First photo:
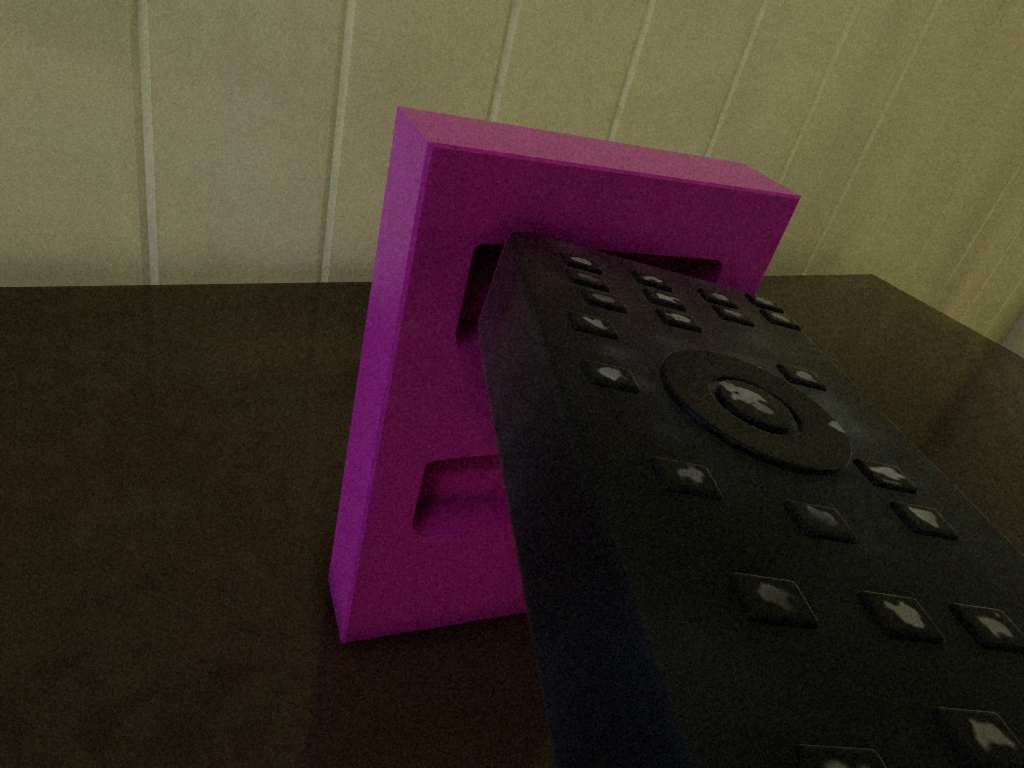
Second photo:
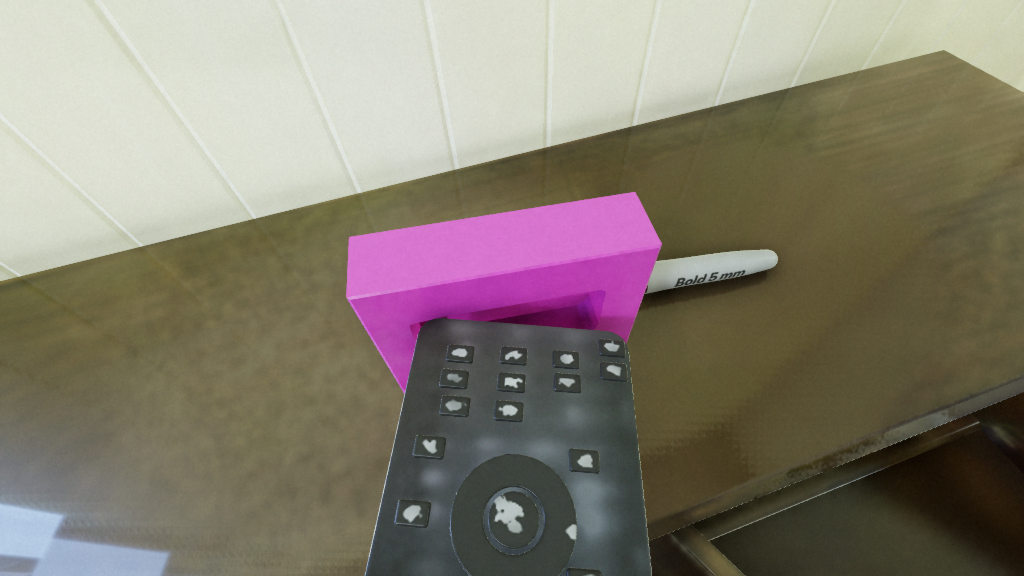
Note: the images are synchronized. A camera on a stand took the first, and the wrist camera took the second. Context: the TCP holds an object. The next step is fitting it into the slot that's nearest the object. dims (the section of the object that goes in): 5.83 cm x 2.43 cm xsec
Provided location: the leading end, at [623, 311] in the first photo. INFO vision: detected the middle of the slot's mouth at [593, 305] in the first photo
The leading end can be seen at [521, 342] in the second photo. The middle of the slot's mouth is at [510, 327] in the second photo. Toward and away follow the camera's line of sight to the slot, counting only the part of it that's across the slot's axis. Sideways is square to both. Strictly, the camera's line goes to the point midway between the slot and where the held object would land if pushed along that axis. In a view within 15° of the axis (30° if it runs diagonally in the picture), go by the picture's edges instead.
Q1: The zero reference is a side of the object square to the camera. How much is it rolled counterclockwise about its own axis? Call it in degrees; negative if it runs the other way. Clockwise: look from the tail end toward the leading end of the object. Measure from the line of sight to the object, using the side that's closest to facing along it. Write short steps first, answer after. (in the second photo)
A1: Across its leading end, its midline runs from [432, 334] to [611, 349]
Square to the camera, that would run from [432, 336] to [612, 347]
So it's rolled about 2° clockwise
Answer: -2

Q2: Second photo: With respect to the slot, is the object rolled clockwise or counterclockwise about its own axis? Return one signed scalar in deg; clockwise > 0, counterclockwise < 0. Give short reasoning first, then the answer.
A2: Across its leading end, its midline runs from [432, 334] to [611, 349]
Matched to the slot, that would run from [433, 338] to [613, 345]
So it's rolled about 5° clockwise
Answer: 5

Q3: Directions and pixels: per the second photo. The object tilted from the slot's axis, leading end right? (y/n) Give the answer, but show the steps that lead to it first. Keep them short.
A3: Leading end at [521, 342]
50 mm back along its center line: [511, 529]
If it were straight, that would be at [563, 526]
The difference has a component of 51.4 px left
At about 4.28 px/mm, that's 51.4 / 4.28 = 12.0 mm
Its tail end leans asin(12.0 / 50) = 14° that way, so its leading end points right
Answer: yes

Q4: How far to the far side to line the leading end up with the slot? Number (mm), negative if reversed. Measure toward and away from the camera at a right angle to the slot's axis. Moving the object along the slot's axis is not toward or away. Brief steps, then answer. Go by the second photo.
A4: The second photo: leading end at [521, 342], slot at [510, 327]
The first photo: leading end at [623, 311], slot at [593, 305]
Let g be the gap along the axis, d the offset away from the second photo's camera, and s the offset to the right in the second photo
s ≈ 2.4 mm
In the second photo it looks 4.9 mm out along the axis: 0.86 g + 0.51 d - 0.01 s = 4.9
In the first photo it looks 3.6 mm across the axis (right is positive): -0.75 d + 0.66 s = 3.6
Solving: g = 7.3 mm, d = -2.7 mm
Answer: 2.7

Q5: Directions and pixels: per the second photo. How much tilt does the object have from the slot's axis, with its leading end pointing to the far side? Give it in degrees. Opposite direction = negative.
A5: 2

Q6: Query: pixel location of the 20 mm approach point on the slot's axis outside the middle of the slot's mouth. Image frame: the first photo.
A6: [640, 357]

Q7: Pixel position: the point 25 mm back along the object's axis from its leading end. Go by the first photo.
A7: [661, 378]

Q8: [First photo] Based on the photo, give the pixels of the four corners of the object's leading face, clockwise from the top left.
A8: [515, 225], [762, 294], [713, 382], [479, 329]

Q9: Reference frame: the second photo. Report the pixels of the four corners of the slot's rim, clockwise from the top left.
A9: [407, 323], [606, 288], [596, 331], [425, 362]

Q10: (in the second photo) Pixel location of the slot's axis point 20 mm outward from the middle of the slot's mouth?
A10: [523, 386]

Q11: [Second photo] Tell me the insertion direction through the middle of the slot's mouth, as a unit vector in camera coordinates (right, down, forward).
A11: [-0.18, -0.79, 0.58]

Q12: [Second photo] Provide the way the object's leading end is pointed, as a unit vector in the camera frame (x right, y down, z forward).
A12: [0.06, -0.80, 0.59]

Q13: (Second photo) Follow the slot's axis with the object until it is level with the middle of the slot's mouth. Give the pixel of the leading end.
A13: [517, 321]

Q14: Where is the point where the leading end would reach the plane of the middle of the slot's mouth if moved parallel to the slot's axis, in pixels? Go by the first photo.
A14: [606, 294]
